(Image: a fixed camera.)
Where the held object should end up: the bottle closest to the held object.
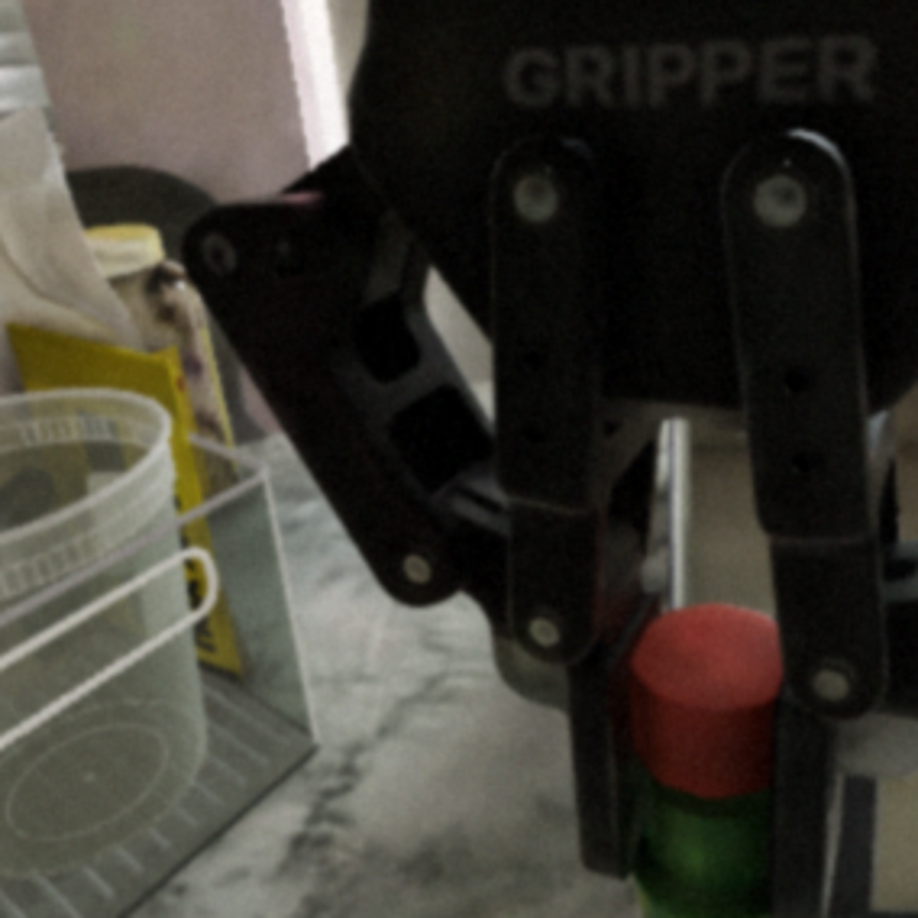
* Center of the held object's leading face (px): (715, 734)
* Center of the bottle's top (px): (716, 759)
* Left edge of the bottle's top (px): (646, 757)
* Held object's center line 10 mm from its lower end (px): (713, 678)
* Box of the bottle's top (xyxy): [647, 707, 787, 818]
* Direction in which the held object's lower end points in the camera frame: [0.06, 0.94, 0.35]
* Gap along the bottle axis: 4.3 mm
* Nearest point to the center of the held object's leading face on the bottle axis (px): (716, 737)
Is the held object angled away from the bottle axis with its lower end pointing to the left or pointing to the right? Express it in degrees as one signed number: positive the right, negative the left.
1
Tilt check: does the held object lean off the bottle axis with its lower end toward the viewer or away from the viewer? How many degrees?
2° toward
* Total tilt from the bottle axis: 2°
